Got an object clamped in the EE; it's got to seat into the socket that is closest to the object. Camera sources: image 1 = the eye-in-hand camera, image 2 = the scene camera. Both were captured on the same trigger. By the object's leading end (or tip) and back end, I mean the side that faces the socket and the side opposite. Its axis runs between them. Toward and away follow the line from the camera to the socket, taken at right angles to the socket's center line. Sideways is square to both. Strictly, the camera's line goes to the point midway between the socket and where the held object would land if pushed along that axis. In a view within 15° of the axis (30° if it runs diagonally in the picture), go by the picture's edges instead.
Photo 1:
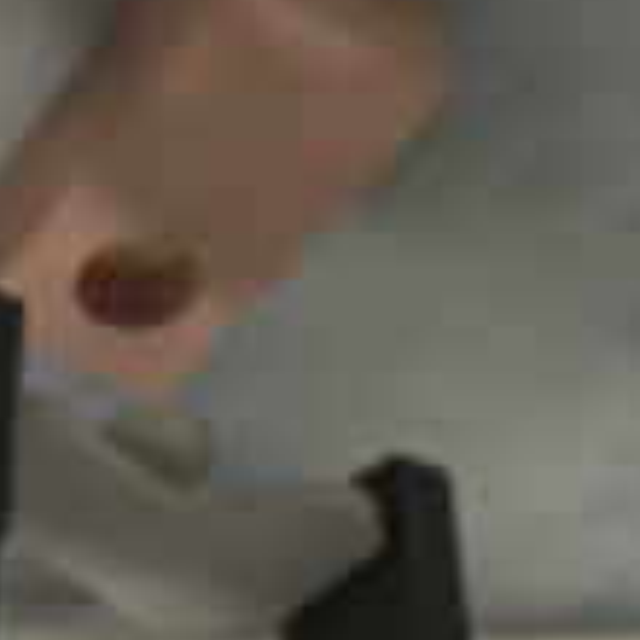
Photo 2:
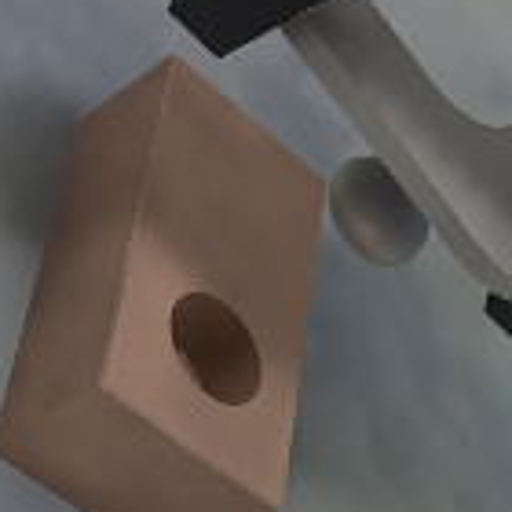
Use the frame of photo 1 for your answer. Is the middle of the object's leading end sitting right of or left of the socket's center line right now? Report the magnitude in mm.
0 mm

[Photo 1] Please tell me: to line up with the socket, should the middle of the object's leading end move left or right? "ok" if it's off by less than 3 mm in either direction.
ok

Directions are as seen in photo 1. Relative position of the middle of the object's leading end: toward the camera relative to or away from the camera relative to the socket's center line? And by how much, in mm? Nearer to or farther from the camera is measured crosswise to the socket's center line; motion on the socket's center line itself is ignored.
Toward, 4 mm
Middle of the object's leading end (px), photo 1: (149, 426)
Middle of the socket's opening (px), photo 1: (138, 286)
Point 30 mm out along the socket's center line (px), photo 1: (160, 508)
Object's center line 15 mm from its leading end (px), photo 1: (162, 553)
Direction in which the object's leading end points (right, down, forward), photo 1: [-0.07, -0.58, 0.81]
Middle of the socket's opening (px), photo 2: (216, 348)
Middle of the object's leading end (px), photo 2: (352, 226)
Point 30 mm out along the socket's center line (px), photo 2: (417, 228)
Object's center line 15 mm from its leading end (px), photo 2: (460, 162)
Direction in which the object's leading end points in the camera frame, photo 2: [-0.77, 0.41, 0.48]
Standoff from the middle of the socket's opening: 23 mm
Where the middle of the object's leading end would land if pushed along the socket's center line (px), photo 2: (203, 318)
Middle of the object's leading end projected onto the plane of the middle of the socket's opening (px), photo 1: (132, 262)
